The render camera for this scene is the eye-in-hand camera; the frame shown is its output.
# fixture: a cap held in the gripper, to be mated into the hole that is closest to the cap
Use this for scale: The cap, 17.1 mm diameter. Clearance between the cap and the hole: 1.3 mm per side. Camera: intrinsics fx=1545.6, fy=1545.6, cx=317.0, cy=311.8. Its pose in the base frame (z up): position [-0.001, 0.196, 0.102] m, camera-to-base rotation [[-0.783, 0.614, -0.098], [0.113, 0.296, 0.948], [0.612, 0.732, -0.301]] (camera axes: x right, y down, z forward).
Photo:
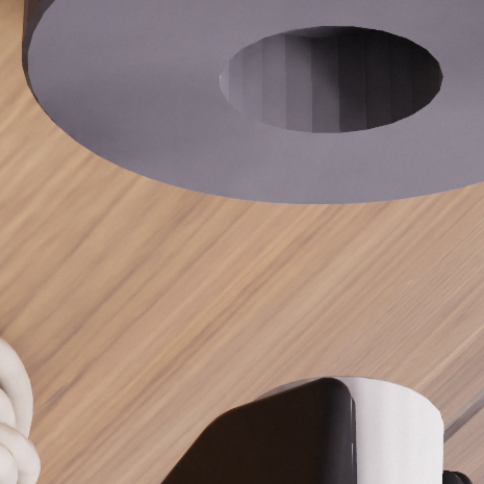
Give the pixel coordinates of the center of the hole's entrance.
[331, 83]

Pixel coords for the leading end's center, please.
[339, 424]

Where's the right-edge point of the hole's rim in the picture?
[443, 80]

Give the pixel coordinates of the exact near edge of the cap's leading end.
[338, 371]

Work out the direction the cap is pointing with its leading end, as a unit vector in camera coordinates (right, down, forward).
[-0.01, -0.84, 0.54]

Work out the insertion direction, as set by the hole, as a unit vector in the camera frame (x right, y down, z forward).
[-0.02, -0.94, 0.34]

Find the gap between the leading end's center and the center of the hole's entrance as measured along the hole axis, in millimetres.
31 mm

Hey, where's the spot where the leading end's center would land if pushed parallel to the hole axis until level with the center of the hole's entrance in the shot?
[332, 91]

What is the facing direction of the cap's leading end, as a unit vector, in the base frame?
[-0.57, 0.26, -0.78]

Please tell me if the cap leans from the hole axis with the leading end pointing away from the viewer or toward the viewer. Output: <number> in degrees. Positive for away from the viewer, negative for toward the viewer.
+13

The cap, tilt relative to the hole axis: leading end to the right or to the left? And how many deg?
0 degrees

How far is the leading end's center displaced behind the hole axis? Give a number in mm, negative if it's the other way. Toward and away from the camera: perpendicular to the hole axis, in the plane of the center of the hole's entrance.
+2

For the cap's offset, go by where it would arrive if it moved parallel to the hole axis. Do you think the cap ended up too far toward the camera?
No

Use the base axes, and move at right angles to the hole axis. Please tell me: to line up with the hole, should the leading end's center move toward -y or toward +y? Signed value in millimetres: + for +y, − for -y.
-2

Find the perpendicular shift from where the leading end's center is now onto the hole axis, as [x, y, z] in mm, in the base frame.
[-0.1, -1.6, 0.0]

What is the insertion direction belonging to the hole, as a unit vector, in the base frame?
[-0.60, 0.04, -0.80]

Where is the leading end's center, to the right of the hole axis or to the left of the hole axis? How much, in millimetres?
0 mm
